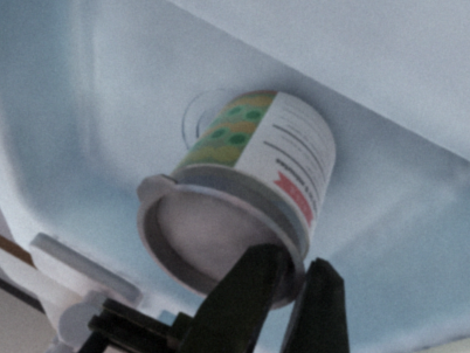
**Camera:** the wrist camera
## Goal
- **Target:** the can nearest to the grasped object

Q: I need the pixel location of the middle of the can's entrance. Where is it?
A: x=229, y=227

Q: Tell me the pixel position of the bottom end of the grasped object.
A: x=224, y=237

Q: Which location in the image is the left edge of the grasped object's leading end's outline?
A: x=158, y=202

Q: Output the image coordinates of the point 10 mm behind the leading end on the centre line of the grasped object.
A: x=214, y=255

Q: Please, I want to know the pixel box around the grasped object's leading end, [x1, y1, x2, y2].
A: [158, 174, 300, 286]

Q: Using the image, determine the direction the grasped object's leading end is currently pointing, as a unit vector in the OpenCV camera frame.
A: [0.39, -0.63, 0.67]

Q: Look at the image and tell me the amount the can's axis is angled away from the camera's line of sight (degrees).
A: 54°

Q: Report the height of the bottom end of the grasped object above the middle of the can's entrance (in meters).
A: 0.0048 m

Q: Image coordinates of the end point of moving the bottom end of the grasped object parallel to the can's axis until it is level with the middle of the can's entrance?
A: x=229, y=228

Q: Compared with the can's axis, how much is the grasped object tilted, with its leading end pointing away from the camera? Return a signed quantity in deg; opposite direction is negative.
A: 4

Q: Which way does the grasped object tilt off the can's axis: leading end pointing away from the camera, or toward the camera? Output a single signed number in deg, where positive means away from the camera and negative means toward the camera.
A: 4

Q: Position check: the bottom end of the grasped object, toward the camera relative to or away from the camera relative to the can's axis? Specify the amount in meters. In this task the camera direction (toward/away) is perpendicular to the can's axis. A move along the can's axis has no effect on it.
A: Away, 0.0008 m
